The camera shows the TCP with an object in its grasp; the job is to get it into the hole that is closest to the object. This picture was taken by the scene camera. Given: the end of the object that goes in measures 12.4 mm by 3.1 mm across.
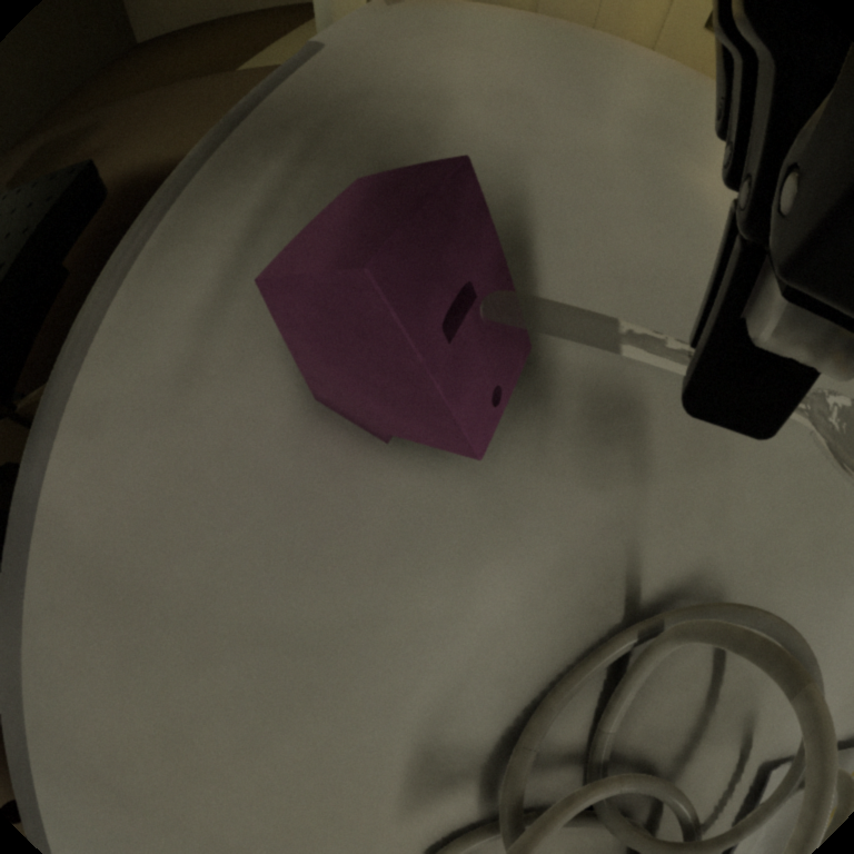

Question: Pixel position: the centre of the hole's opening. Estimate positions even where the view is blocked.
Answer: (459,309)

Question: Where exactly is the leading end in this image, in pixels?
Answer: (483,302)

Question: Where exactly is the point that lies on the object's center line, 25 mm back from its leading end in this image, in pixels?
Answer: (590,332)

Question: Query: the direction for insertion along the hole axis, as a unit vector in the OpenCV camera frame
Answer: [-0.81, -0.21, 0.54]

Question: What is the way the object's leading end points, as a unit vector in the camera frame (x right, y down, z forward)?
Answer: [-0.86, -0.34, 0.38]

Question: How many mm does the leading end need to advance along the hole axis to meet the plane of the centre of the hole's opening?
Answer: 2.4 mm

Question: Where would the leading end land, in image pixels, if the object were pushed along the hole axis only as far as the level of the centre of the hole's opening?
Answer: (473,301)

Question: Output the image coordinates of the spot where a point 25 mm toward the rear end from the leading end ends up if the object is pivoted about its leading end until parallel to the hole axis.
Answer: (591,312)

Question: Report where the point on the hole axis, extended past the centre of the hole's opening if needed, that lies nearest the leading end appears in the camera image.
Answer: (469,309)

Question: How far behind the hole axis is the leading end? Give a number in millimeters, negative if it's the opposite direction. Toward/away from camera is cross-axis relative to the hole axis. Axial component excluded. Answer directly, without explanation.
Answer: 6.2

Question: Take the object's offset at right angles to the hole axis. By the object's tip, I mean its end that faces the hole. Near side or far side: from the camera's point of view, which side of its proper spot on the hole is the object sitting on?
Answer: Far side

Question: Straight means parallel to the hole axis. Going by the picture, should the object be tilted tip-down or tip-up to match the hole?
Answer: tip-down

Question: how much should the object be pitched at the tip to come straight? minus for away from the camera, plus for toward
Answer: -8°

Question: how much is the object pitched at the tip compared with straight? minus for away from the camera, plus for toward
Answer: +8°

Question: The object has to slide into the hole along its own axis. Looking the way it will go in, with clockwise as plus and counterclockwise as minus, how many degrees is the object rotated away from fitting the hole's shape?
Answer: +9°

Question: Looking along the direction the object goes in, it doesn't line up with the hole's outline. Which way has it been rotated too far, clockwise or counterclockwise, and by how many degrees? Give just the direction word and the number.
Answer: clockwise 9

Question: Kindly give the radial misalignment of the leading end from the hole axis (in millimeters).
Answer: 6.5
